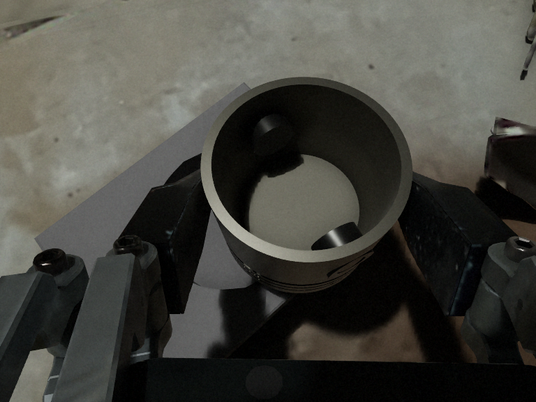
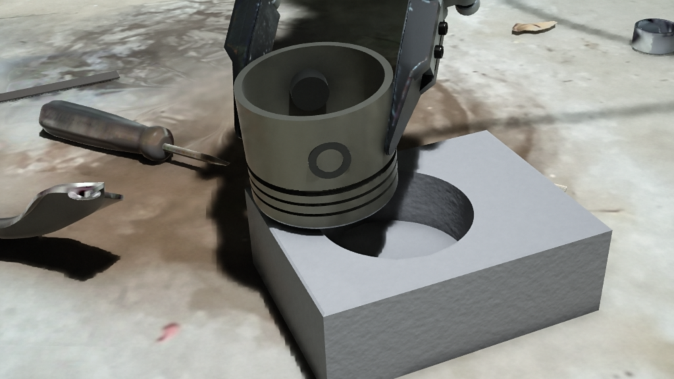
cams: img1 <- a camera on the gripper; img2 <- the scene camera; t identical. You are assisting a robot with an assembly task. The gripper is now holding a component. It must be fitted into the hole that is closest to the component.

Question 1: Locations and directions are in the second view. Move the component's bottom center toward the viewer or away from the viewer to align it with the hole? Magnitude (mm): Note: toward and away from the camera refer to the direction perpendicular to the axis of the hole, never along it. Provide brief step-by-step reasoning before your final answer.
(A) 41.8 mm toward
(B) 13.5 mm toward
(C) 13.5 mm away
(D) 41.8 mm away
The second view: bottom at [325, 183], hole at [394, 211]
The first view: bottom at [296, 219], hole at [225, 214]
Let g be the gap along the axis, d the offset away from the second view's camera, and s the offset to the right in the second view
s ≈ -28.2 mm
In the second view it looks 11.6 mm out along the axis: 0.83 g + 0.55 d + 0.03 s = 11.6
In the first view it looks -16.0 mm out along the axis: 0.32 g - 0.93 d + 0.19 s = -16.0
Solving: g = 6.0 mm, d = 13.5 mm
Final answer: B

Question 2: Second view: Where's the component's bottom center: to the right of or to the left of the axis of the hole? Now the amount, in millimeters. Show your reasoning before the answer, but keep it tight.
Bottom at [325, 183], hole at [394, 211]
Gap along the axis ≈ 5.9 mm
Pushed straight in, it lands at [325, 195]
Its miss has a component of 67.9 px to the left
Scale that way ≈ 2.41 px/mm
Offset = 67.9 / 2.41 = 28.2 mm
Final answer: left, 28.2 mm

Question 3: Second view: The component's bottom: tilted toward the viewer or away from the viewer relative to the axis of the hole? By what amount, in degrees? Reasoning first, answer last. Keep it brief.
If it were straight, the component would be seen about 59° from end-on
It's seen about 54° from end-on
Its back end leans 59 - 54 = 5° toward the viewer, so its bottom points away from the viewer
Final answer: away, 5 degrees

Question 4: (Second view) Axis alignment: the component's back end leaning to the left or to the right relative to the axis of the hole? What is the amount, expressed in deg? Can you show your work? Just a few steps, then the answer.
Bottom at [325, 183]
50 mm back along its center line: [313, 78]
If it were straight, that would be at [319, 73]
The difference has a component of 5.8 px to the left
At about 2.6 px/mm, that's 5.8 / 2.6 = 2.2 mm
Its back end leans asin(2.2 / 50) = 3° that way, so its bottom points to the right
Final answer: left, 3 degrees
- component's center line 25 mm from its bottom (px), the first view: [300, 194]
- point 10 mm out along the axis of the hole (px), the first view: [221, 207]
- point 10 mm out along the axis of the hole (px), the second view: [394, 190]
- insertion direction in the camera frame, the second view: [0.04, 0.85, 0.53]
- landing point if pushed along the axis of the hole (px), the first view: [296, 222]
